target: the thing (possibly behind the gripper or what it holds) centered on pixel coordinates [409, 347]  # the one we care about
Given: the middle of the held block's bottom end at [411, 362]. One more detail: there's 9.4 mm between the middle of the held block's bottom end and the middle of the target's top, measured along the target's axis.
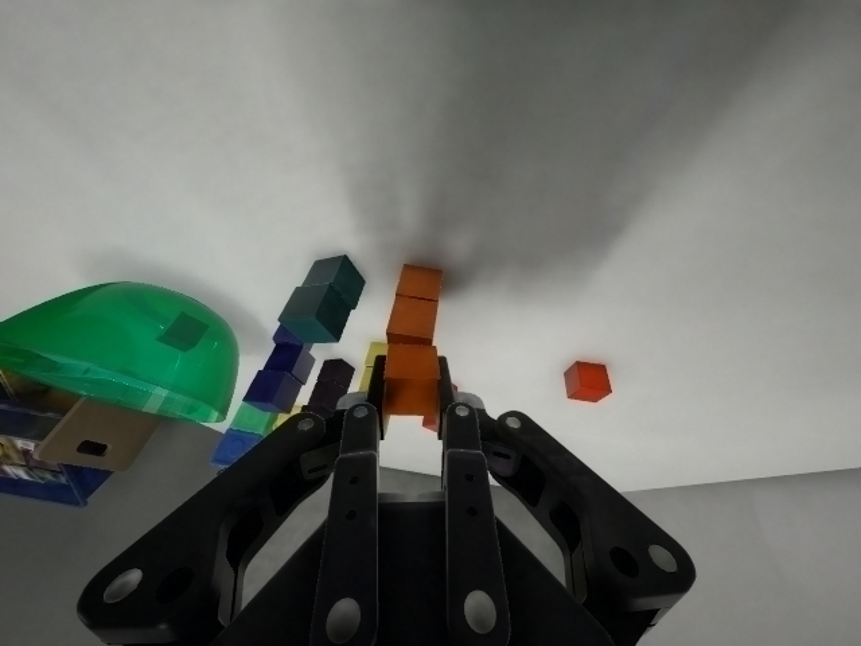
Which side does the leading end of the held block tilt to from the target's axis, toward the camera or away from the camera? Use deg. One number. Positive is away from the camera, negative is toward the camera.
24
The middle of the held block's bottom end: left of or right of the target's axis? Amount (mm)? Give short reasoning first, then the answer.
Leading end at [411, 362], target at [409, 347]
Gap along the axis ≈ 9.4 mm
Pushed straight on, it lands at [414, 348]
Its miss has a component of 5.1 px right
Scale that way ≈ 1.76 px/mm
Offset = 5.1 / 1.76 = 2.9 mm
Answer: Right, 2.9 mm
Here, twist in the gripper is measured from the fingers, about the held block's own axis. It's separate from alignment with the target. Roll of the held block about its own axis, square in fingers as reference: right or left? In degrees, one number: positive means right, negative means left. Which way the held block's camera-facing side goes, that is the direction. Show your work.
Across its leading end, its midline runs from [387, 361] to [434, 363]
Square in the fingers, that would run from [387, 362] to [434, 363]
So it's rolled about 2° right
Answer: 2
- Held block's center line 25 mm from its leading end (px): [411, 397]
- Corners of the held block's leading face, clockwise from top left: [388, 343], [436, 345], [432, 380], [387, 379]
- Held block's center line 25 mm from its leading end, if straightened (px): [402, 407]
